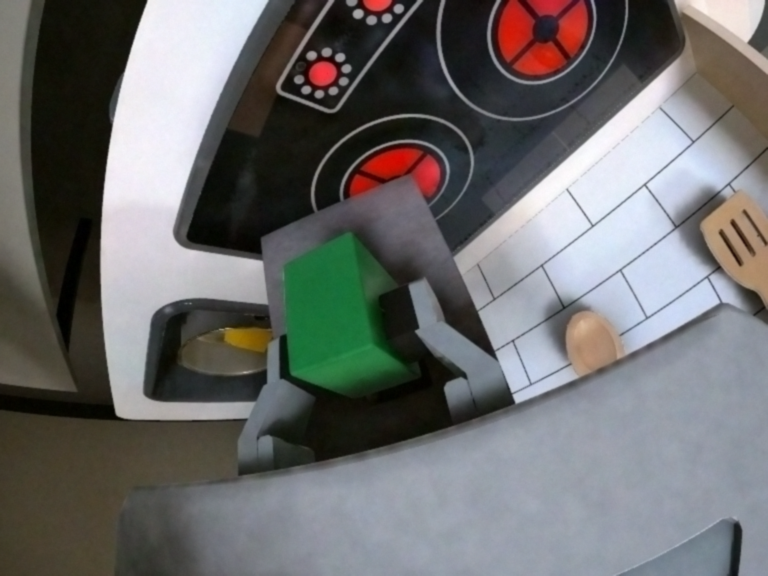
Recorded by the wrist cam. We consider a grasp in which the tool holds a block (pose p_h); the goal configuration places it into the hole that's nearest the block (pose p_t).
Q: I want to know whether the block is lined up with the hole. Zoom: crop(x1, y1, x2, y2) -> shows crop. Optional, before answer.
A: crop(270, 220, 480, 430)
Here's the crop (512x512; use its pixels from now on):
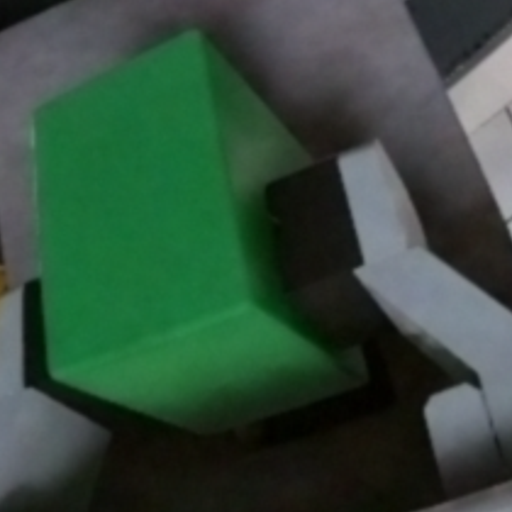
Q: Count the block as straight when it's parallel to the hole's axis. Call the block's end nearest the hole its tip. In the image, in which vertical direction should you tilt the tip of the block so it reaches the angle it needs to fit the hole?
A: Up
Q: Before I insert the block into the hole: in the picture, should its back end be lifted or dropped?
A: Dropped
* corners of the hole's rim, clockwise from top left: (185, 248), (326, 194), (399, 402), (242, 456)
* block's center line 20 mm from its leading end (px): (194, 245)
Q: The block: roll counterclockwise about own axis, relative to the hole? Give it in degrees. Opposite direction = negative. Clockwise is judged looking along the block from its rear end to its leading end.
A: -3.3
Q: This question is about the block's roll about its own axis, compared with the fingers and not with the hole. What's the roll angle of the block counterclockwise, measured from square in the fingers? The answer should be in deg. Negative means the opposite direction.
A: -0.9
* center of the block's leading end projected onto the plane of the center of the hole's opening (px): (289, 322)
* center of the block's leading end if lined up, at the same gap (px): (256, 292)
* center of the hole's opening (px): (285, 322)
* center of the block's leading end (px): (261, 293)
